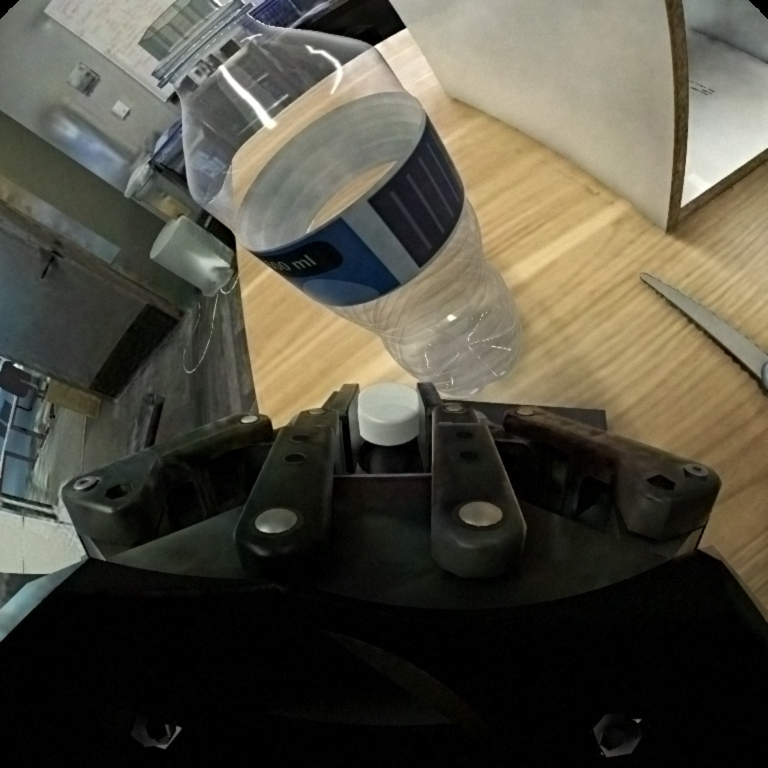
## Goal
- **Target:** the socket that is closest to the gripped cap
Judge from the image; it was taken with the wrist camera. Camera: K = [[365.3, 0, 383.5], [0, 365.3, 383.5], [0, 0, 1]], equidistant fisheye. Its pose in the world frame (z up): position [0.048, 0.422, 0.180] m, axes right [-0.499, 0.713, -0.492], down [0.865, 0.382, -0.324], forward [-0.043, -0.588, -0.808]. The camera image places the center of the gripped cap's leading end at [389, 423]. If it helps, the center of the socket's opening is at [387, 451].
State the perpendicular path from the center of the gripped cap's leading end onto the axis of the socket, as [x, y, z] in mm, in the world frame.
[2.6, -2.1, 1.5]
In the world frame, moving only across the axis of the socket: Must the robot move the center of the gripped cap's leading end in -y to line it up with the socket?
Yes
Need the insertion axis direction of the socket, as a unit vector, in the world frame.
[0.57, 0.14, -0.81]
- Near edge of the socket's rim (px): [394, 474]
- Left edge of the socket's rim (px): [357, 460]
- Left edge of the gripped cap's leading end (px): [356, 427]
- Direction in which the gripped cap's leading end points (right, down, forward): [0.04, 0.83, 0.55]
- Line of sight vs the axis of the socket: 46°
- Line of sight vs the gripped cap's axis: 50°
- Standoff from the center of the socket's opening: 15 mm
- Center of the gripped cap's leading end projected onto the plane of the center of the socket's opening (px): [396, 449]
